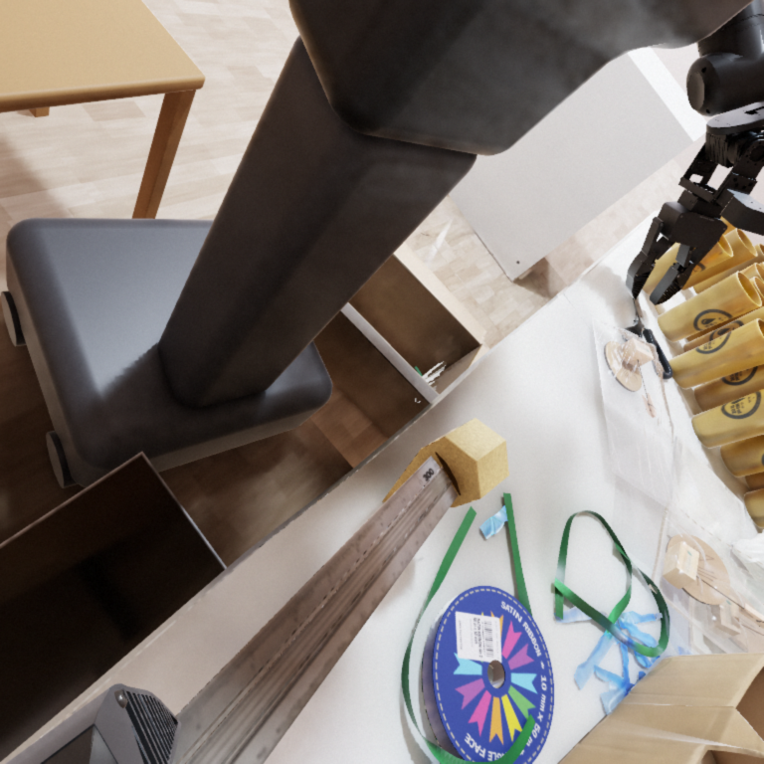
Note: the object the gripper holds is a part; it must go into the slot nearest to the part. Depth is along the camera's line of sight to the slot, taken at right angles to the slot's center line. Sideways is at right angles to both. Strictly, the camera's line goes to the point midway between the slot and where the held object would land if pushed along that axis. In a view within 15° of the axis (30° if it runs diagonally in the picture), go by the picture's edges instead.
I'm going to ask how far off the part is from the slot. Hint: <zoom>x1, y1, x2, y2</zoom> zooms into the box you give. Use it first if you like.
<zoom>250, 380, 500, 630</zoom>
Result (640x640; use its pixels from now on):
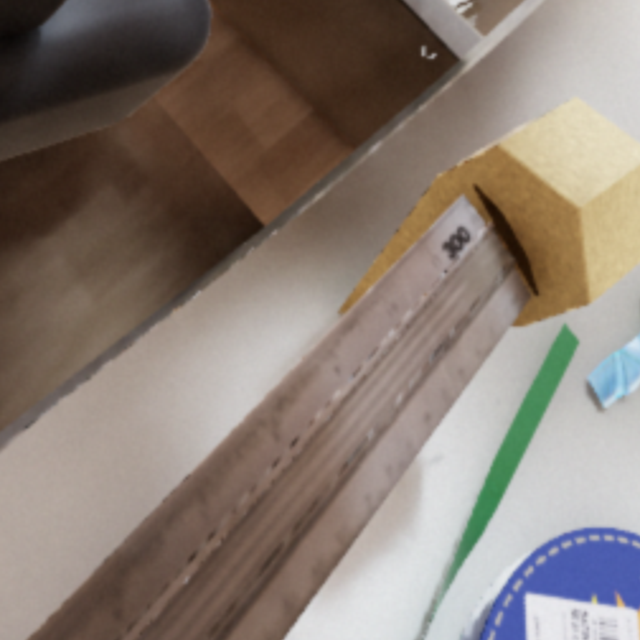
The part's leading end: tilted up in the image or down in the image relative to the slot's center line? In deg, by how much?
Up, 8 degrees
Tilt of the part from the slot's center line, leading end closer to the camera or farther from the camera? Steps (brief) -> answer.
If it were straight, the part would be seen about 47° from end-on
It's seen about 33° from end-on
Its rear end leans 47 - 33 = 14° closer to the camera, so its leading end points farther from the camera
Answer: Farther
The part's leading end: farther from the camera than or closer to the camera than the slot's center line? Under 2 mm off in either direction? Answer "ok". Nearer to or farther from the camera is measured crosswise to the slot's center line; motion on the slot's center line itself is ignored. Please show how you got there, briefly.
Leading end at (499, 244), slot at (509, 238)
Gap along the axis ≈ 4.7 mm
Pushed straight in, it lands at (510, 236)
Its miss has a component of 1.2 px closer to the camera
Scale that way ≈ 2.64 px/mm
Offset = 1.2 / 2.64 = 0.5 mm
Answer: ok
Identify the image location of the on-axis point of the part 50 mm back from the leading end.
(422, 336)
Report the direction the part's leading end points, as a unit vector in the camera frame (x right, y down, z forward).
[0.46, -0.25, 0.85]
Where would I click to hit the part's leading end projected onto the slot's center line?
(499, 245)
